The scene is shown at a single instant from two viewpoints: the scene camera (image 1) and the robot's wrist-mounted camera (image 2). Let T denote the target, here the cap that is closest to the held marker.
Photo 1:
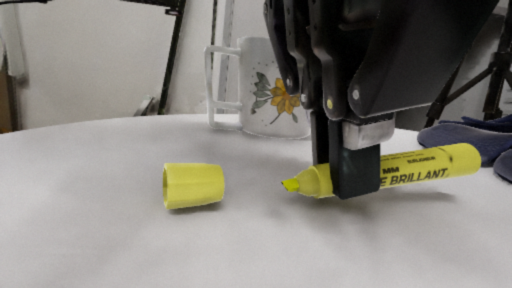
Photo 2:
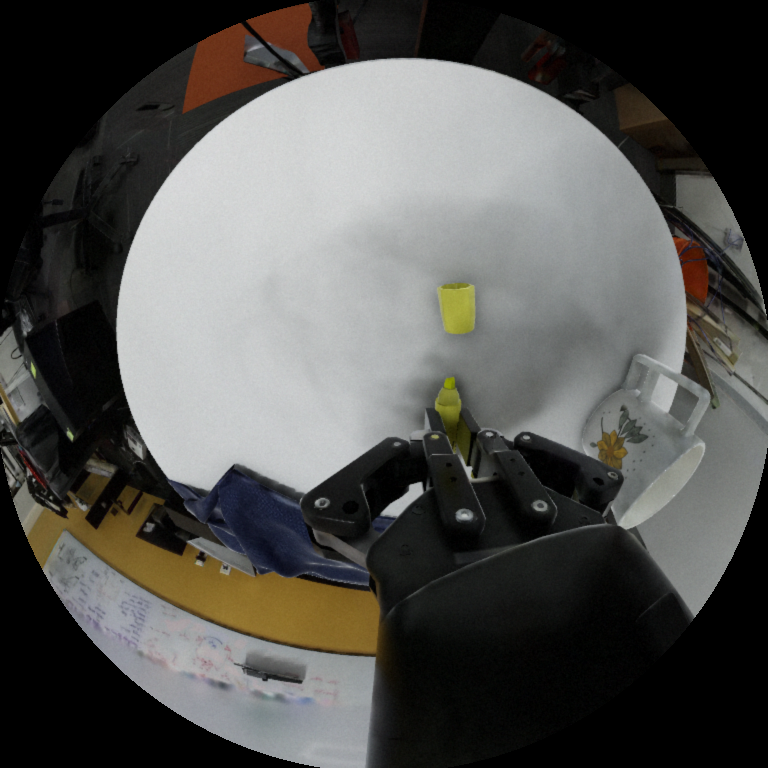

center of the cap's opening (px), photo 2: [459, 328]
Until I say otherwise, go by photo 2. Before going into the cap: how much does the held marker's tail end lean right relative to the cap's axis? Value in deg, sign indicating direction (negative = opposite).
-7
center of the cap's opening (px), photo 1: [218, 182]
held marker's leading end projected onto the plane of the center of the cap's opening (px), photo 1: [223, 189]
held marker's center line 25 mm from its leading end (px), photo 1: [330, 178]
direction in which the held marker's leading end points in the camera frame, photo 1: [-0.96, 0.11, -0.24]
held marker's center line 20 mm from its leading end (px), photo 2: [448, 406]
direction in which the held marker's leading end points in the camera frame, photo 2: [-0.03, -0.92, -0.38]
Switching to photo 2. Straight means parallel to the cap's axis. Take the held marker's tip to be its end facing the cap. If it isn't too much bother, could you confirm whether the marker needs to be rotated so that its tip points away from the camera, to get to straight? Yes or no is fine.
No
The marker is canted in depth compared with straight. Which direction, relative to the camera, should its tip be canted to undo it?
Toward the camera
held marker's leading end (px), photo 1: [282, 185]
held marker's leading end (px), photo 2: [450, 376]
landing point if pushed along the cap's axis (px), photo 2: [447, 329]
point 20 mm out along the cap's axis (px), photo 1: [259, 180]
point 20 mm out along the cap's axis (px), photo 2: [461, 361]
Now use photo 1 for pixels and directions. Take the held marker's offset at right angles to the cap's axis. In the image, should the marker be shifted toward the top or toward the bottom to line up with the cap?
Toward the top
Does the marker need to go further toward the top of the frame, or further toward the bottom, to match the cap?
Further toward the top
